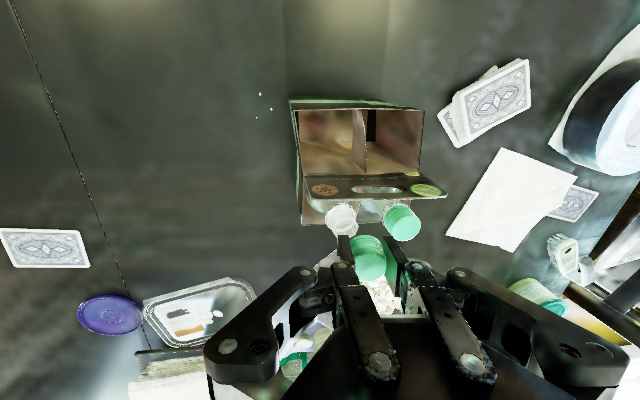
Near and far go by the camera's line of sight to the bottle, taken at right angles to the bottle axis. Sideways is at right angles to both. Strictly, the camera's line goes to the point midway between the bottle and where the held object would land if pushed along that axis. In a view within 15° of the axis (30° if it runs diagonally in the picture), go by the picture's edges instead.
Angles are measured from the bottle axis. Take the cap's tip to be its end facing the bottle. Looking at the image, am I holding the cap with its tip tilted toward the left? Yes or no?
No
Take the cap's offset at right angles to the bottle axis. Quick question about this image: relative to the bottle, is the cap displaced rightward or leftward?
It's displaced rightward.
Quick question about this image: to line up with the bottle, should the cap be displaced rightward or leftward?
It should be displaced leftward.
